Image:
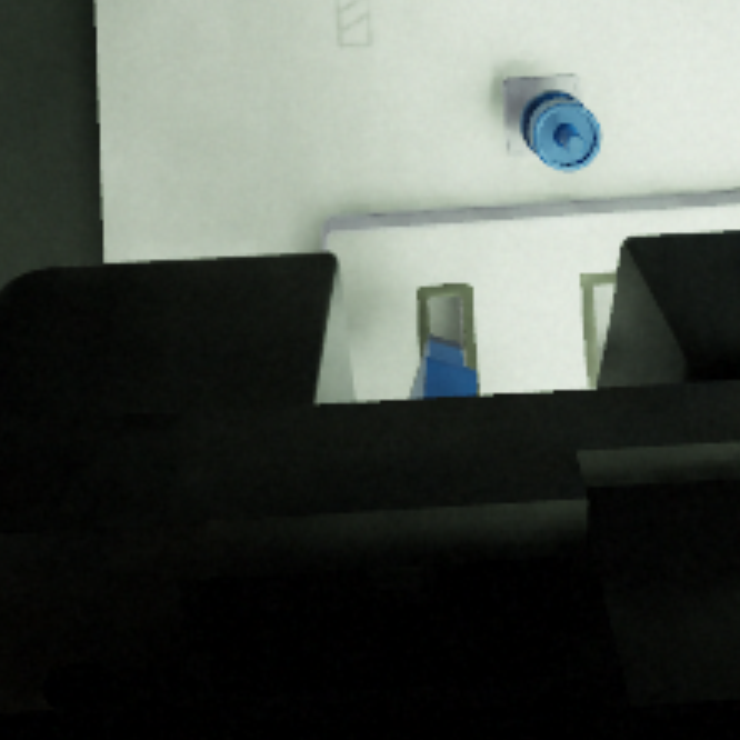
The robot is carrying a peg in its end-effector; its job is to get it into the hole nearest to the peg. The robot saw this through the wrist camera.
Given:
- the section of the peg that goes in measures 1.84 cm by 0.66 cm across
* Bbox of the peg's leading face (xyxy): [400, 333, 461, 430]
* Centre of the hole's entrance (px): [447, 342]
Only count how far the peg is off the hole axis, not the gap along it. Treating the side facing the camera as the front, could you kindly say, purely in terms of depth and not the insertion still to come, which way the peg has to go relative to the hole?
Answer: Toward the back
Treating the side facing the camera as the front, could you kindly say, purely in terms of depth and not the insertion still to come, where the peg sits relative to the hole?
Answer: In front of it
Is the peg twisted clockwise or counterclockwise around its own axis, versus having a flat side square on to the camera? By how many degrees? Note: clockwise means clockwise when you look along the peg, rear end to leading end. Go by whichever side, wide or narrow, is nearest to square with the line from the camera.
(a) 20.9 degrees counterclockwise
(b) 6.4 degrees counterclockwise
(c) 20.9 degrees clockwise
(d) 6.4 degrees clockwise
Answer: c
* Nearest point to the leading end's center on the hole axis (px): [455, 388]
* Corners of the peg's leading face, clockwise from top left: [428, 333], [461, 343], [433, 430], [400, 421]
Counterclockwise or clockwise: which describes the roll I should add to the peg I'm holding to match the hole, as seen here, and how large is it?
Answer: Counterclockwise, 20.0°.
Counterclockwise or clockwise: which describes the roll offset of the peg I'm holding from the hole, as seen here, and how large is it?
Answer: Clockwise, 20.0°.
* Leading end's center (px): [430, 382]
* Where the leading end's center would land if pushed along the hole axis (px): [425, 337]
